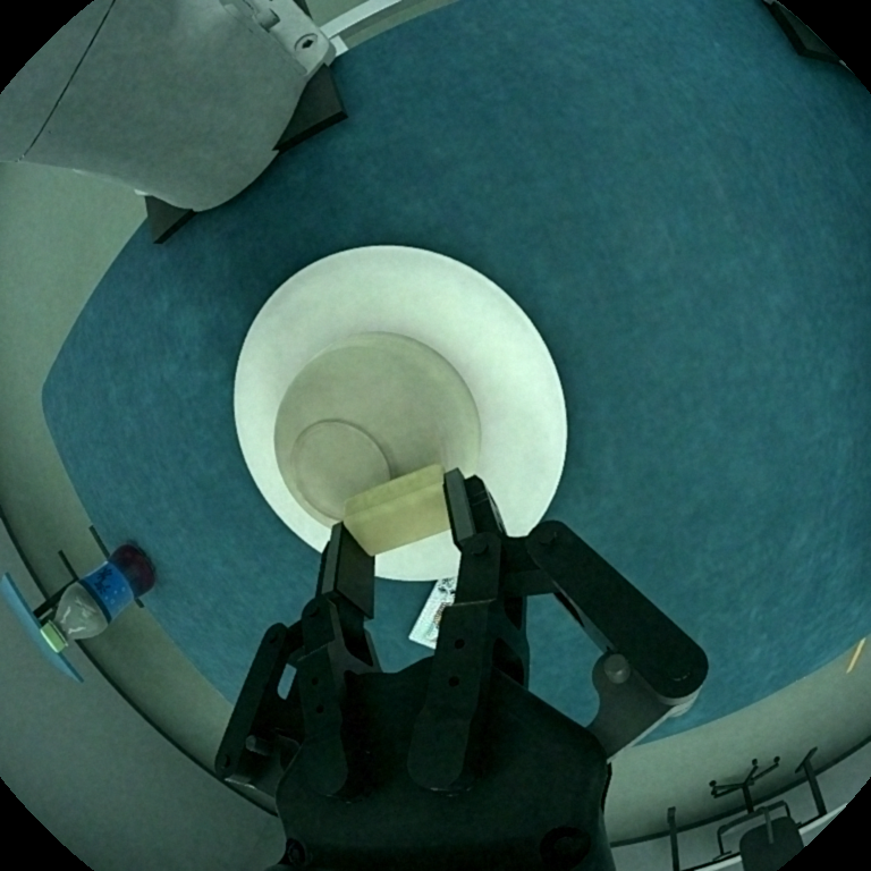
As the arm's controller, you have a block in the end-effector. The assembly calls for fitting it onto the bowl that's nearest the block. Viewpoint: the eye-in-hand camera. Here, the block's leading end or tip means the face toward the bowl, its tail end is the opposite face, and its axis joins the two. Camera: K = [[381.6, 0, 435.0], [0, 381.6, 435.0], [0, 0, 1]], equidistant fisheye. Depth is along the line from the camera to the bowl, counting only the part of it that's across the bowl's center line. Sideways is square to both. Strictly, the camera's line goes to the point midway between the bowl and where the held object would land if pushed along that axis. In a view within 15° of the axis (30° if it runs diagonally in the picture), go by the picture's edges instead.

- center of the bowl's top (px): [338, 474]
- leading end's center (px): [402, 498]
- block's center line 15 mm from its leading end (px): [404, 525]
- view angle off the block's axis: 44 degrees
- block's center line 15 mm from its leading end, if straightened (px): [391, 517]
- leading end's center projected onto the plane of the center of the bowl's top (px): [406, 490]

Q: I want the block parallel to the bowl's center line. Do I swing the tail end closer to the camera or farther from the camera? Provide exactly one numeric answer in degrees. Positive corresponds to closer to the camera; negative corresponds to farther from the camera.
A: 1

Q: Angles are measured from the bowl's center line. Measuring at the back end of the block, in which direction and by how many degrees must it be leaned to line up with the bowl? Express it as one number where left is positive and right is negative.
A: +24°

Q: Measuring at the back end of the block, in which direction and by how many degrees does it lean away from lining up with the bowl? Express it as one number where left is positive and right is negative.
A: -24°

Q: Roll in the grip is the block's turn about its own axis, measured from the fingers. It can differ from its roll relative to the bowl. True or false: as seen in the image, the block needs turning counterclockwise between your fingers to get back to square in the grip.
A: True

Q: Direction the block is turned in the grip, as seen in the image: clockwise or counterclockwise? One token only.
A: clockwise

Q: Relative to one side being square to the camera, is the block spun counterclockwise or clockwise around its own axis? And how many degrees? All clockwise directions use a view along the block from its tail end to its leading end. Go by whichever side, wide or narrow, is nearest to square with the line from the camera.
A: counterclockwise, 21 degrees
